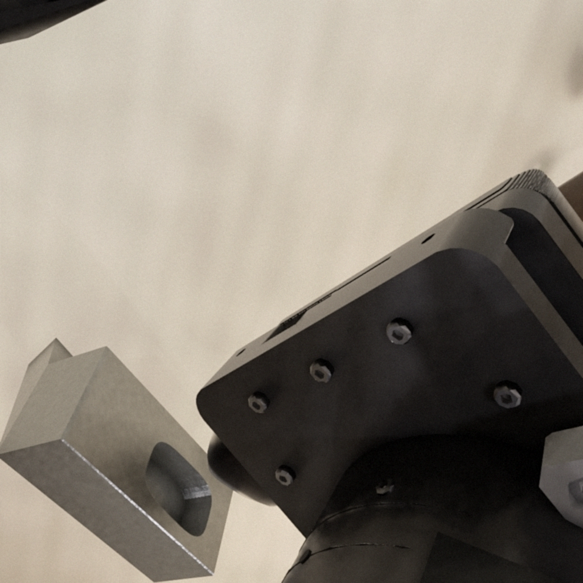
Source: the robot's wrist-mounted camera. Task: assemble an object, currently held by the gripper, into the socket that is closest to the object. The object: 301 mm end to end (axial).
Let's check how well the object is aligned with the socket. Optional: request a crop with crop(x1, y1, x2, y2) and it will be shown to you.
crop(80, 393, 270, 583)
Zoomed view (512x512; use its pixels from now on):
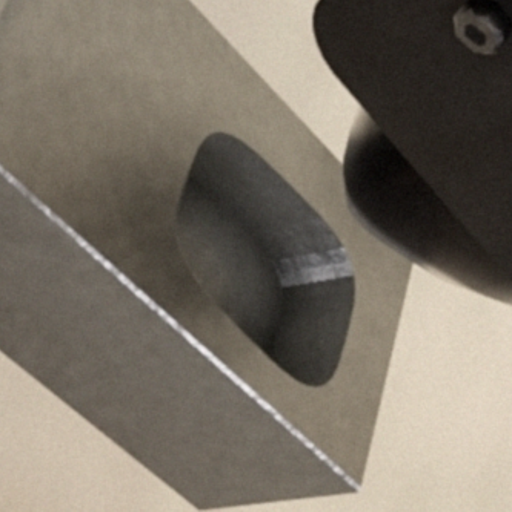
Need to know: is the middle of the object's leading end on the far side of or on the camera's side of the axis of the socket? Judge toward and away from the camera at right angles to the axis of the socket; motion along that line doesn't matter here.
Far side
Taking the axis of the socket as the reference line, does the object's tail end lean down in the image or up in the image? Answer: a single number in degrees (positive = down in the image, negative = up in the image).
-12
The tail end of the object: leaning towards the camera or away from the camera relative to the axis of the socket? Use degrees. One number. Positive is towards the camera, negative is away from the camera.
17
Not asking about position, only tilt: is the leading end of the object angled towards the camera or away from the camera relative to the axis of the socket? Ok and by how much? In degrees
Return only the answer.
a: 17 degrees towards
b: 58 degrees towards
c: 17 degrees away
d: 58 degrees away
c
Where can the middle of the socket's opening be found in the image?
(270, 258)
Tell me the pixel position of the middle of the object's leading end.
(415, 217)
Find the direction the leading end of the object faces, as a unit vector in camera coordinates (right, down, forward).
[-0.66, 0.50, 0.57]
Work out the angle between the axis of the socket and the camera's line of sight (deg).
53
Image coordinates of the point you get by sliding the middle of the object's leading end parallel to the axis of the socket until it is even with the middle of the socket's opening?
(341, 231)
